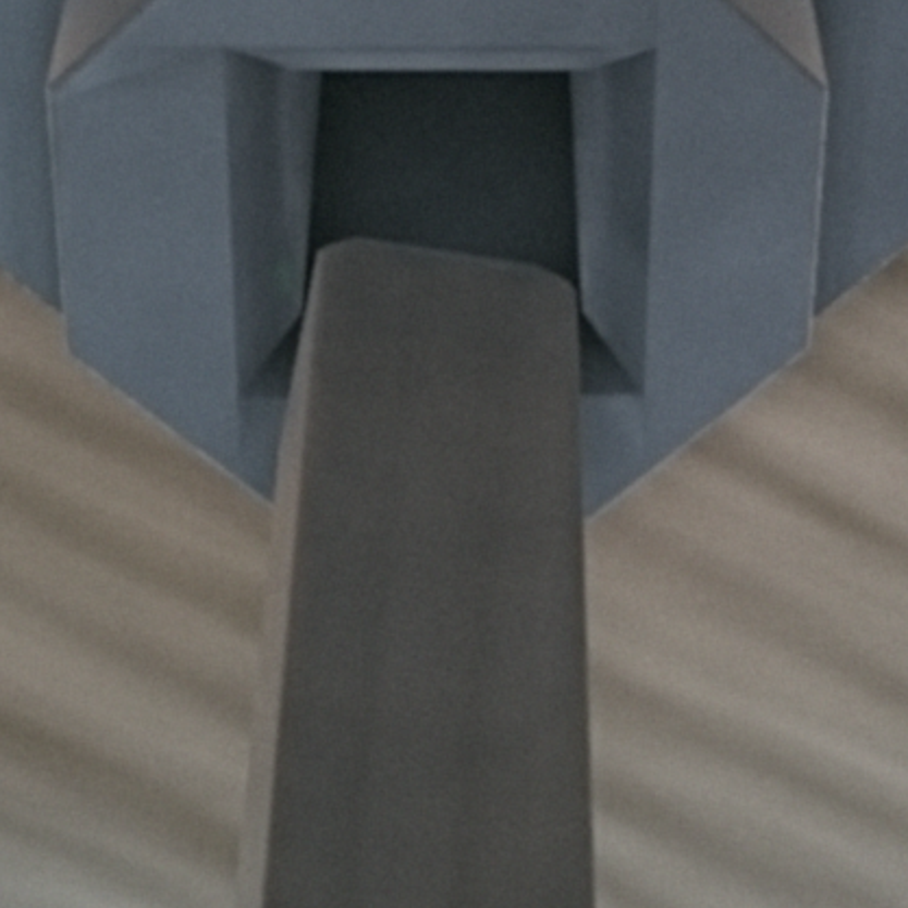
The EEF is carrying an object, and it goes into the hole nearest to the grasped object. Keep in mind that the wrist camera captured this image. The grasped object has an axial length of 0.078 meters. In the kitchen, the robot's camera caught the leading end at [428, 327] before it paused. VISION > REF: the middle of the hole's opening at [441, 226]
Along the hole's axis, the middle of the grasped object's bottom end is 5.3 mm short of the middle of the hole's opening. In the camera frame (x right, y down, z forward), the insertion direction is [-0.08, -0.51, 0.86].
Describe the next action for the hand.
Twist the object 11° anticlockwise, as seen from its rear end. Then push it straight in.
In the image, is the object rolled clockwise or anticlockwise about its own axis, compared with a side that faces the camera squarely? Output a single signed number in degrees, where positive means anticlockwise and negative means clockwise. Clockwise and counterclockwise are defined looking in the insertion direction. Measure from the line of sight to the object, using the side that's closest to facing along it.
-9
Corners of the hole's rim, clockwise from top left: [242, 61], [637, 62], [627, 380], [255, 383]
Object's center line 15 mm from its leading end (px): [416, 663]
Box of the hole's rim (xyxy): [242, 61, 637, 383]
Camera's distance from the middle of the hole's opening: 10.1 cm
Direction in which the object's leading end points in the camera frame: [-0.07, -0.52, 0.85]
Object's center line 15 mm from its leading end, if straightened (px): [420, 657]
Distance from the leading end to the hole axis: 0.4 mm
